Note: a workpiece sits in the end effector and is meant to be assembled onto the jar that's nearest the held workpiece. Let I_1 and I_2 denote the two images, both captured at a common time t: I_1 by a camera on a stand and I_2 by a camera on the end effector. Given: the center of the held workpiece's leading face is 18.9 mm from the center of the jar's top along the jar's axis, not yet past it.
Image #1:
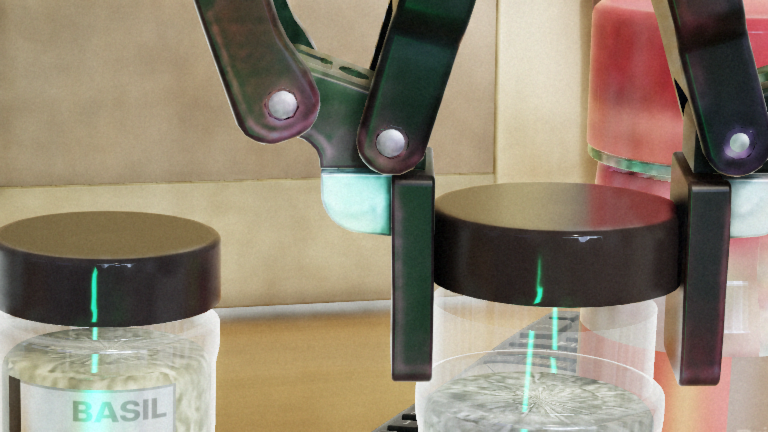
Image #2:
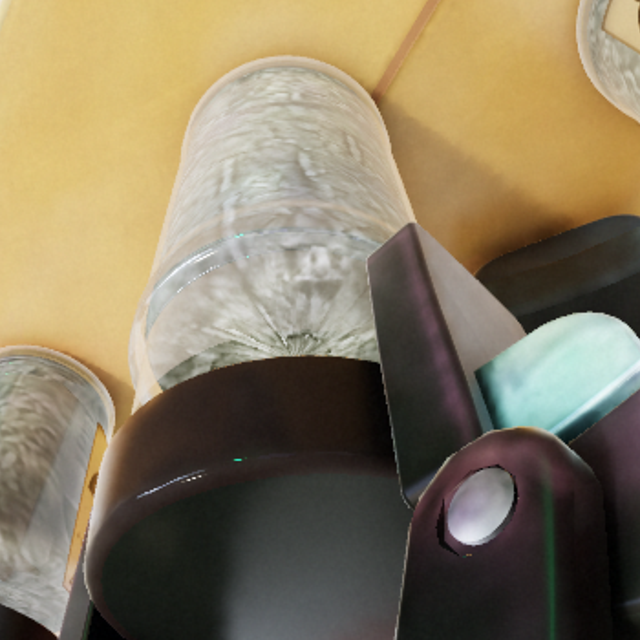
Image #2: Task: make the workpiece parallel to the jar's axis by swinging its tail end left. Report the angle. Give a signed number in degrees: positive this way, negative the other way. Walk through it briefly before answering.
Leading end at (299, 504)
10 mm back along its center line: (305, 578)
If it were straight, that would be at (304, 579)
The difference has a component of 1.6 px right
At about 9.78 px/mm, that's 1.6 / 9.78 = 0.2 mm
Its tail end leans asin(0.2 / 10) = 1° that way, so its leading end points left
=> 1
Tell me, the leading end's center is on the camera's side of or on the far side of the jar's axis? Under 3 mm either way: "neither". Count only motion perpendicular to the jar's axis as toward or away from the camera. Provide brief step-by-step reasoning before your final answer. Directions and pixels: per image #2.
Image #2: leading end at (299, 504), jar at (295, 379)
Image #1: leading end at (554, 276), jar at (540, 380)
Let g be the gap along the axis, d the offset away from image #2's camera, and s the offset to the right in image #2
s ≈ -0.4 mm
In image #2 it looks 14.3 mm out along the axis: 0.67 g + 0.74 d = 14.3
In image #1 it looks 18.5 mm out along the axis: 0.96 g + 0.23 d + 0.18 s = 18.5
Solving: g = 18.8 mm, d = 2.3 mm
=> neither
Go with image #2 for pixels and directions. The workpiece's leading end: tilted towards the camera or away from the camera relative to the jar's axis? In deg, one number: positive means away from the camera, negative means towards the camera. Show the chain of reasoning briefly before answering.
If it were straight, the workpiece would be seen about 53° from end-on
It's seen about 52° from end-on
Its tail end leans 53 - 52 = 1° towards the camera, so its leading end points away from the camera
=> 1
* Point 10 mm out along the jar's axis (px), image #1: (543, 326)
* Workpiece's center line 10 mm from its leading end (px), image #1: (555, 220)
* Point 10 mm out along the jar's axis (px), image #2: (299, 435)
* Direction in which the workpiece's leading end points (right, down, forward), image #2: [-0.09, -0.48, 0.87]
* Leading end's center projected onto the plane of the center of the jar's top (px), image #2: (293, 391)
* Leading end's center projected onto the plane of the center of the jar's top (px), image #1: (549, 379)
